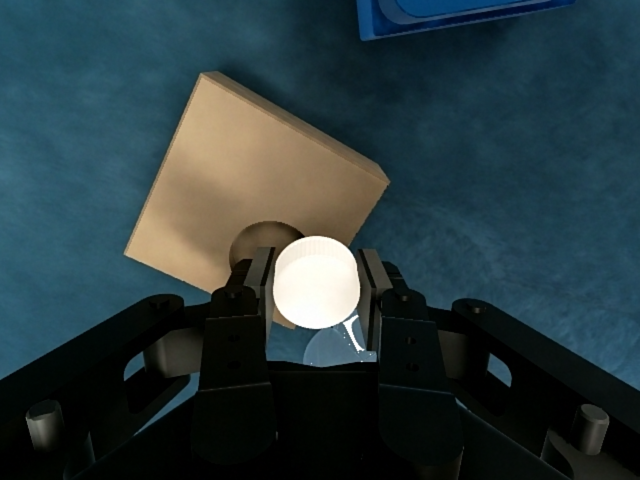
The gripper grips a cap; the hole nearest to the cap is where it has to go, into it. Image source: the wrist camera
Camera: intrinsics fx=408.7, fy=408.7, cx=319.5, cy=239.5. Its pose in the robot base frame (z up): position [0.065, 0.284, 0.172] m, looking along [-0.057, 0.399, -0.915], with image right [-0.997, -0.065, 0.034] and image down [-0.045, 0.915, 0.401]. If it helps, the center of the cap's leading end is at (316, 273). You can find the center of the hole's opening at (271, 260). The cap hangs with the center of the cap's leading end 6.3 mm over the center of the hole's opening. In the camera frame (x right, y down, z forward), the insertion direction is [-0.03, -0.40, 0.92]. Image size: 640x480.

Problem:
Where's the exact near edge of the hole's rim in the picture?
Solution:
(272, 221)

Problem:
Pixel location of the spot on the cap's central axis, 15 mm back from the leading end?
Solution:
(316, 295)

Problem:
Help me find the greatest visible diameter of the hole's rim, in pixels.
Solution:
85 px

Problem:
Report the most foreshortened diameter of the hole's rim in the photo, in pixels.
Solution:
75 px

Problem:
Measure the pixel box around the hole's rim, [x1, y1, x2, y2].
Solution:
[229, 221, 313, 296]

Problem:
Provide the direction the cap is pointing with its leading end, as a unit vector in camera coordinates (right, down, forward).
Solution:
[-0.03, -0.44, 0.90]

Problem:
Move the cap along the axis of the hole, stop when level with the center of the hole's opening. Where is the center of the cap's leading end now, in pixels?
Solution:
(315, 265)

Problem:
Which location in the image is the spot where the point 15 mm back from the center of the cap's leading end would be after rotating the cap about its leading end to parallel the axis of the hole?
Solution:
(317, 293)

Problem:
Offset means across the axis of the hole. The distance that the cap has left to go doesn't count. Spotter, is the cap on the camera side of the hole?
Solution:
No

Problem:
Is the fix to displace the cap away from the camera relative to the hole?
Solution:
No

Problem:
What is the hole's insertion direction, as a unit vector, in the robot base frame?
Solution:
[0.00, 0.00, -1.00]

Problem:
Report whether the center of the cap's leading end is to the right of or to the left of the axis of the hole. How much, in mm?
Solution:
right, 18 mm

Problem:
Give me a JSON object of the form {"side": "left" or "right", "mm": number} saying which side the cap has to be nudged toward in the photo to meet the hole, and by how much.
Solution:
{"side": "left", "mm": 18}

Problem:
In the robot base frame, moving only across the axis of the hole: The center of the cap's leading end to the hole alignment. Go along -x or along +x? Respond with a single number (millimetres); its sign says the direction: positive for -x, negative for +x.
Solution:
-18

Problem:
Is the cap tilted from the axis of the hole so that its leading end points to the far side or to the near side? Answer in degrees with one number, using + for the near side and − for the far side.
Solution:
2

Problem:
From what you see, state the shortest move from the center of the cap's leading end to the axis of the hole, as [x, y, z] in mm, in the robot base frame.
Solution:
[17.6, -1.6, 0.0]

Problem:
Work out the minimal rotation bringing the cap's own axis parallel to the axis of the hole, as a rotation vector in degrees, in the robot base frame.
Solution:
[2, 0, 0]
